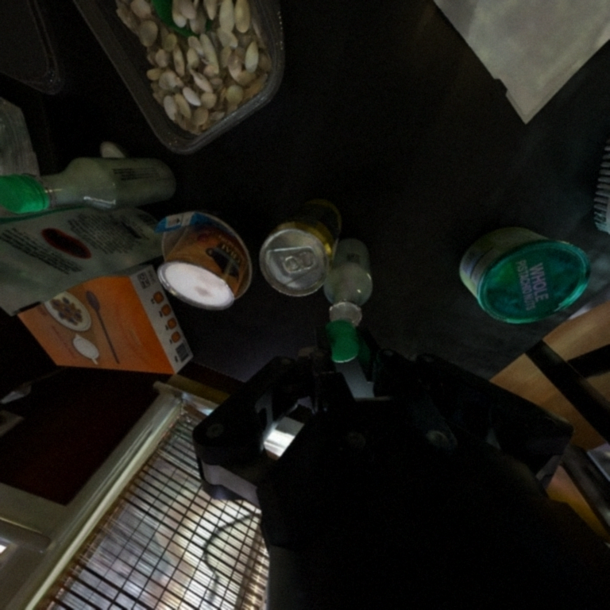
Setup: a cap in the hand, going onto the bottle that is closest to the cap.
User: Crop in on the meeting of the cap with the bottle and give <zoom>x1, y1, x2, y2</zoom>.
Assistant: <zoom>300, 280, 400, 380</zoom>
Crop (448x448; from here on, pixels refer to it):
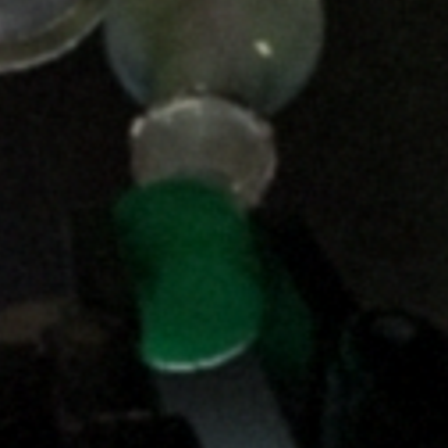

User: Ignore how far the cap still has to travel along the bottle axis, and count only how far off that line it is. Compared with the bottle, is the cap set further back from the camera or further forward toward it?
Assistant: Further back

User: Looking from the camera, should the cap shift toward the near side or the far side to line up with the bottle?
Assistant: Near side

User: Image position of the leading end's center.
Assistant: (172, 236)

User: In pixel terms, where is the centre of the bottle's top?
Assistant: (197, 209)

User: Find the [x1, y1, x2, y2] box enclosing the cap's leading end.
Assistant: [97, 176, 246, 292]

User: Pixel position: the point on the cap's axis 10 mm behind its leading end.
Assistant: (181, 277)

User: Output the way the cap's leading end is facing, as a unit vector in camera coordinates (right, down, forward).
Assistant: [-0.02, -0.55, 0.83]

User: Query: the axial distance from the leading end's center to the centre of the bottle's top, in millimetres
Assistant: 4.4

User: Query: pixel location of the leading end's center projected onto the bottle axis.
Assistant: (195, 225)

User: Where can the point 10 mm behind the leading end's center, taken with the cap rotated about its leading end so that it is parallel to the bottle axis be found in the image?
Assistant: (168, 274)

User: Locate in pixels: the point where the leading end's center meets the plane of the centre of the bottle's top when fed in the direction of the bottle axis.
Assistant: (173, 220)
